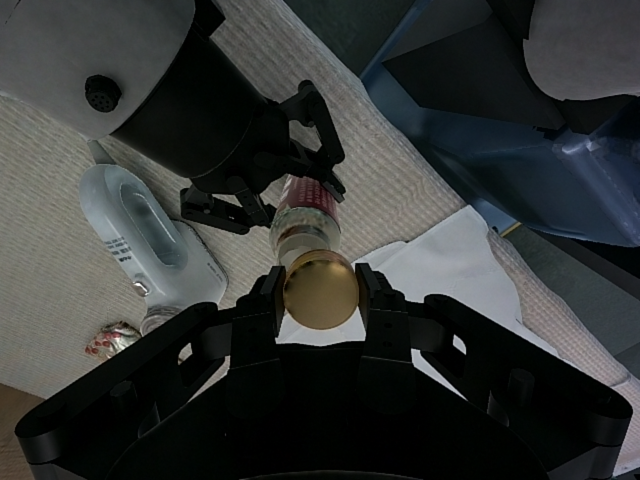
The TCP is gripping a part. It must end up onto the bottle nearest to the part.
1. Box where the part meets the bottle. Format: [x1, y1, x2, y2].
[240, 230, 380, 370]
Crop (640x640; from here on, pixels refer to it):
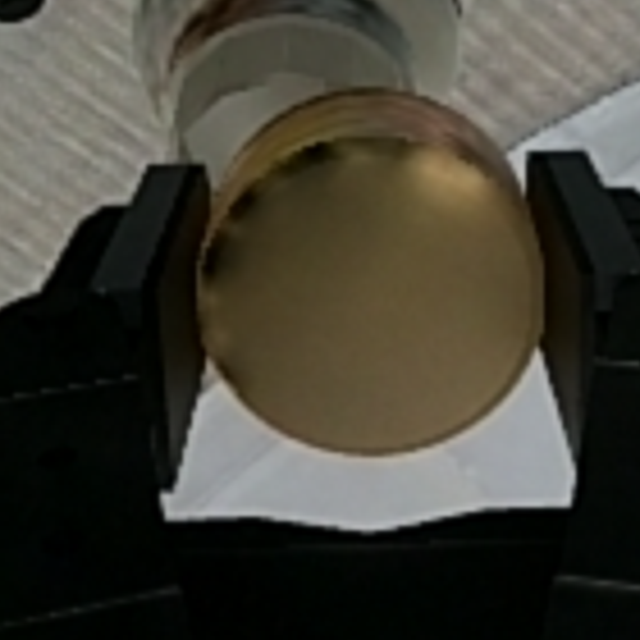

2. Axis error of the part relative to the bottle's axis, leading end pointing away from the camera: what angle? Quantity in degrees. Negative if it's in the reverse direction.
14

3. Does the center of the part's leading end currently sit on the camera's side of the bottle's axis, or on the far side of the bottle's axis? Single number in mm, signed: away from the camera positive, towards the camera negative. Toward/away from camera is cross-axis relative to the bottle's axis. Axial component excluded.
0.0
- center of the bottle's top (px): [288, 183]
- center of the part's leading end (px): [370, 240]
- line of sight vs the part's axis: 24 deg
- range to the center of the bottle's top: 17.3 cm
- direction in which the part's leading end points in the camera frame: [0.00, -0.26, 0.97]
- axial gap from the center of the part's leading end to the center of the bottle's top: 12.4 mm
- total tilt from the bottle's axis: 14 deg
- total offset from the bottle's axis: 10.8 mm
